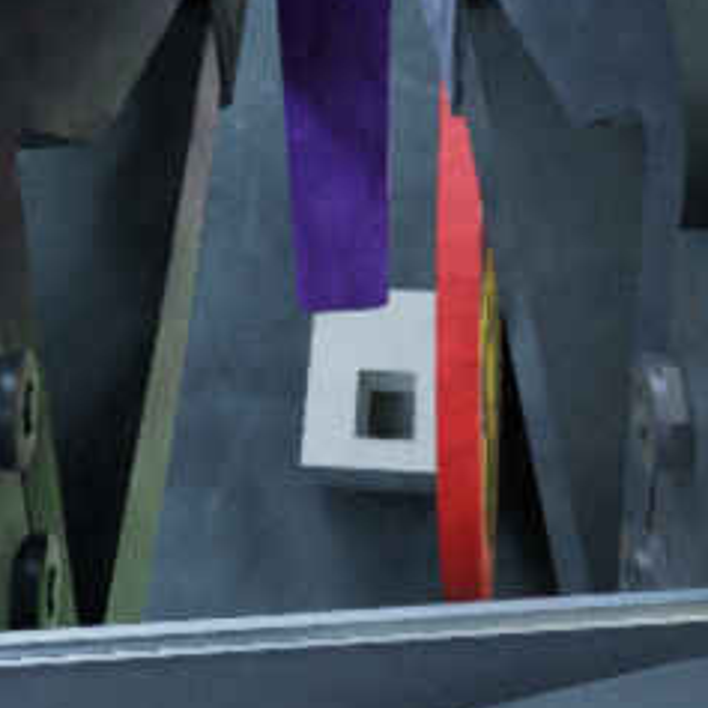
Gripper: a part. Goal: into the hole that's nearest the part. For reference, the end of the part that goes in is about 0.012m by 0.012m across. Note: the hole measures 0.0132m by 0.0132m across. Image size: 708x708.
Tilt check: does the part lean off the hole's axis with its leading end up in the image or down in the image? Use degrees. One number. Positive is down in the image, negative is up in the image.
14
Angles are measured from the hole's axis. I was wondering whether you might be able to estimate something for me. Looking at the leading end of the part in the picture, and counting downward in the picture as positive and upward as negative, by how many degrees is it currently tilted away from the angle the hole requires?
+14°
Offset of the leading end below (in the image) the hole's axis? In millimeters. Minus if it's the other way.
6
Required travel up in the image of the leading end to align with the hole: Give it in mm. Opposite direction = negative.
6
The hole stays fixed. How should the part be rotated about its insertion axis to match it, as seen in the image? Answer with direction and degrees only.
clockwise 8 degrees
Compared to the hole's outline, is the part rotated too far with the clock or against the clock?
against
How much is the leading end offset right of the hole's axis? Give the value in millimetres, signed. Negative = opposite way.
7
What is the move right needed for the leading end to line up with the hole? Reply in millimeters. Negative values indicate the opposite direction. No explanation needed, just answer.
-7
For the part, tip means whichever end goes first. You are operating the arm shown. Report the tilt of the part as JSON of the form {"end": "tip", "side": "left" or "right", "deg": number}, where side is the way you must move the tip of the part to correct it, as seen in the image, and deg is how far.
{"end": "tip", "side": "right", "deg": 5}
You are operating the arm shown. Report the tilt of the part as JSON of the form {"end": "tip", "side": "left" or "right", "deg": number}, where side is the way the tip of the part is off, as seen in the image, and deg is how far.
{"end": "tip", "side": "left", "deg": 5}
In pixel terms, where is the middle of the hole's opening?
[385, 404]
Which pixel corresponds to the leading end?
[342, 279]
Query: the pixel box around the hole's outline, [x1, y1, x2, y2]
[353, 369, 417, 440]
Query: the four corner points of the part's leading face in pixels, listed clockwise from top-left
[305, 245], [377, 241], [381, 313], [306, 318]
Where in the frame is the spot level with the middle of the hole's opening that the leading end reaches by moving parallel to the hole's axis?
[416, 433]
